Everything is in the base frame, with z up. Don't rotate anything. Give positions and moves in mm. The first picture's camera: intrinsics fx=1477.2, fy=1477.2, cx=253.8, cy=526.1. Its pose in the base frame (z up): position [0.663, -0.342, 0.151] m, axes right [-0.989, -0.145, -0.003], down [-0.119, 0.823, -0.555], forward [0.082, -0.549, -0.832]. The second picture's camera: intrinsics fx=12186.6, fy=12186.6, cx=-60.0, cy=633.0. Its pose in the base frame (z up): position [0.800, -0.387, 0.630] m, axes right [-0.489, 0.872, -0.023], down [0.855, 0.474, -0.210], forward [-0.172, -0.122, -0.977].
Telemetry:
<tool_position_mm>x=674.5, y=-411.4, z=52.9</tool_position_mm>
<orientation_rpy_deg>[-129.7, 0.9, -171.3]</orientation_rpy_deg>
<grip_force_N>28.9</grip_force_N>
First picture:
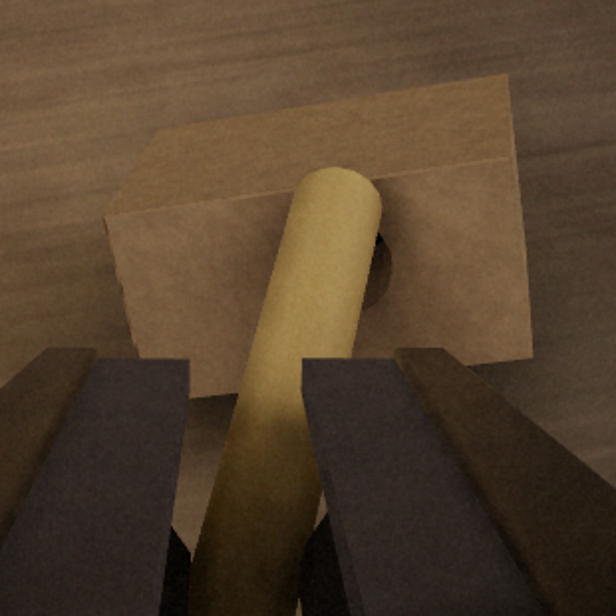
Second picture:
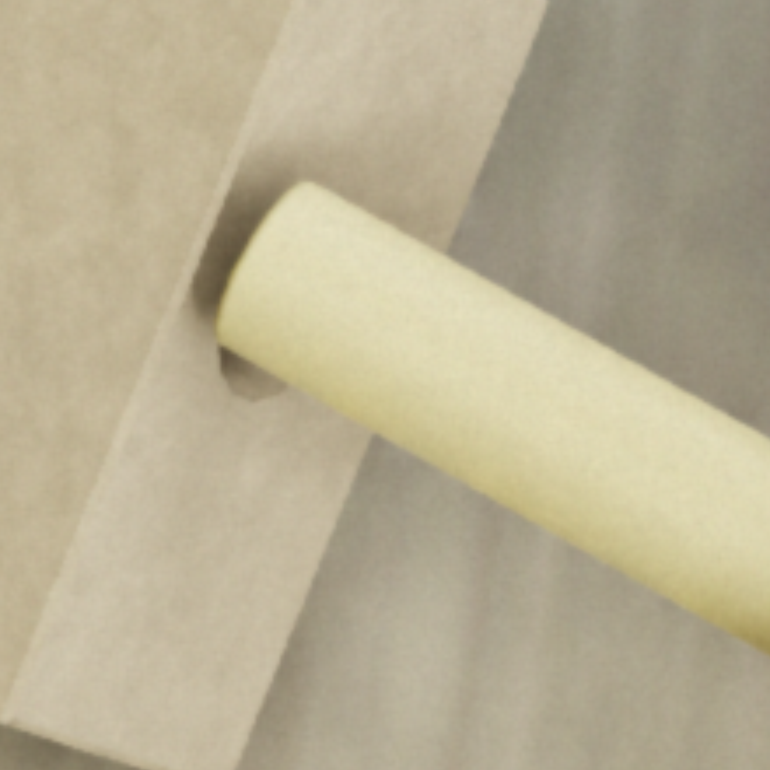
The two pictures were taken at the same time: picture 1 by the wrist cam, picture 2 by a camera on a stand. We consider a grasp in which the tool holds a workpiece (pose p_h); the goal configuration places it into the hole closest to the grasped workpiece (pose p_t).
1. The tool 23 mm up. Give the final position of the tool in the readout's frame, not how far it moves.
x=674.5, y=-411.4, z=75.9

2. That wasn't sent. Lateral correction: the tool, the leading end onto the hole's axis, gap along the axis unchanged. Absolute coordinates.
x=673.7, y=-408.0, z=45.5
